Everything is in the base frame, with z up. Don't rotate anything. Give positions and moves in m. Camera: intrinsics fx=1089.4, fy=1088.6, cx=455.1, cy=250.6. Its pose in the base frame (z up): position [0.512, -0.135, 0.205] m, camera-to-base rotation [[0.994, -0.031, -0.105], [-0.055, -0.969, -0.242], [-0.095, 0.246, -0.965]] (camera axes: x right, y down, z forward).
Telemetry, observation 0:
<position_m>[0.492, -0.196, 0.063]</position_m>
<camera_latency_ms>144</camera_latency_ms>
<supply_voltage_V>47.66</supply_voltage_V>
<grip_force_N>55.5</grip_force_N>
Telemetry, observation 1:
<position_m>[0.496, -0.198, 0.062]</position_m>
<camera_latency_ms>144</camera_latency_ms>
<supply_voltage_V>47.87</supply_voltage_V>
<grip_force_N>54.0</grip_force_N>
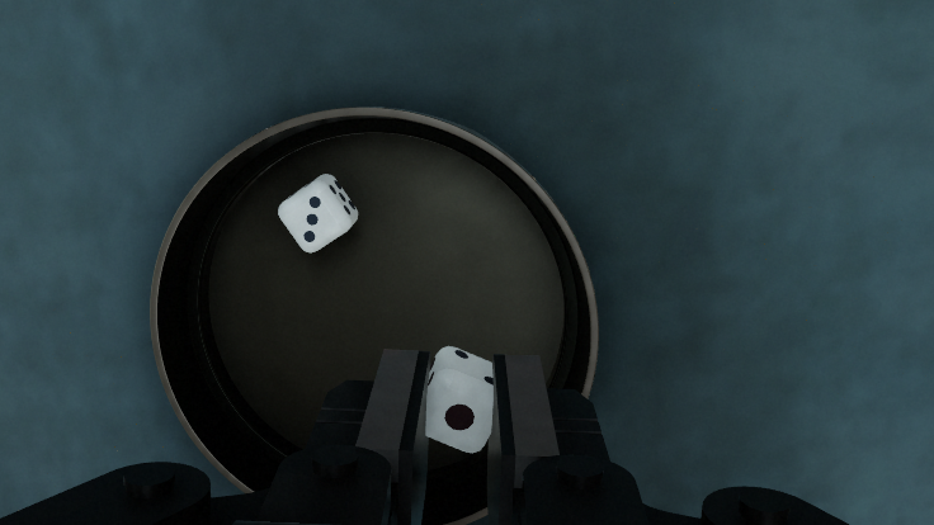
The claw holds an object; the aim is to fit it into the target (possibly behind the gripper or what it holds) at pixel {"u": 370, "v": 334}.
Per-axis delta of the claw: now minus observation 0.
[0.004, -0.002, -0.001]
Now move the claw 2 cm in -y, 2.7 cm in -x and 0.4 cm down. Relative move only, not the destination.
[-0.027, -0.020, -0.004]
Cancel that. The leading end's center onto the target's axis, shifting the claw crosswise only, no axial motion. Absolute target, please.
[0.476, -0.202, 0.062]
